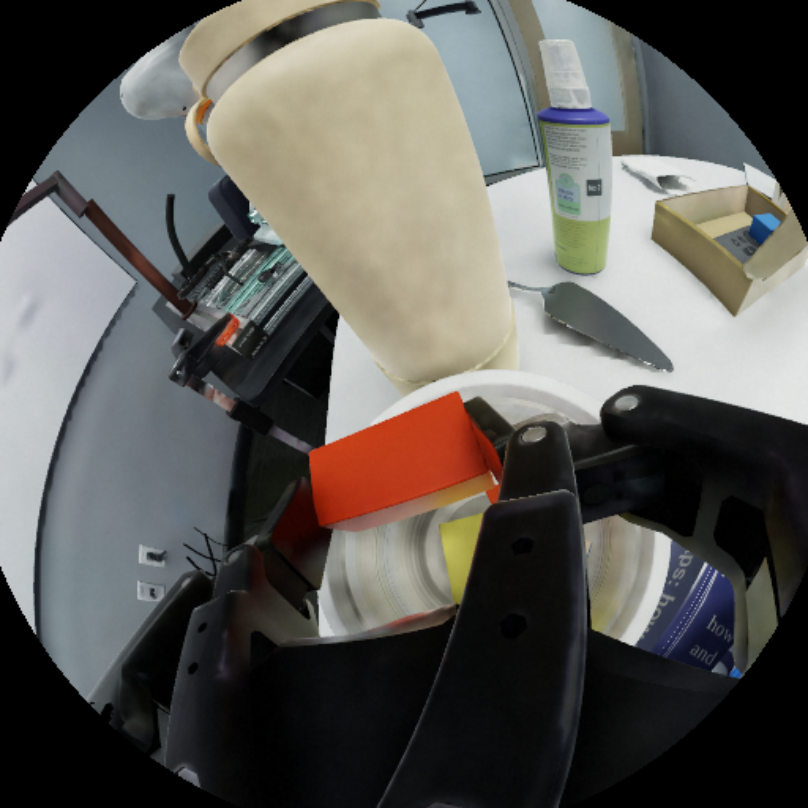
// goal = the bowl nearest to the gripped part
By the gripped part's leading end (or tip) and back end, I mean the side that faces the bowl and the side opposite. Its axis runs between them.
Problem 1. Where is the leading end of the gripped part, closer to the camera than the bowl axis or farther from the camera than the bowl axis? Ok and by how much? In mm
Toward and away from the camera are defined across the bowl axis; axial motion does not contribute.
farther, 33 mm
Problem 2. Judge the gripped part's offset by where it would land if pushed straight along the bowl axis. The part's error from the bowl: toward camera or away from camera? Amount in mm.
Away from camera, 33 mm.
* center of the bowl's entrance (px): (479, 543)
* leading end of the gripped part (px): (413, 479)
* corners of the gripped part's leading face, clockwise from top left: (344, 469), (471, 420), (496, 487), (355, 533)
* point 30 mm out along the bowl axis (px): (465, 542)
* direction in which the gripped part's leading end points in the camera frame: [0.36, 0.44, 0.82]
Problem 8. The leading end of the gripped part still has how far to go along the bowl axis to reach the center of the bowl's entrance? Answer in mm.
Unclear when looking along the axis: roughly 1 to 14 mm. A look from the side would help.
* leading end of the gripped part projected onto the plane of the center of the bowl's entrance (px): (421, 484)
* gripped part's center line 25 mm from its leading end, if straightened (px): (386, 461)
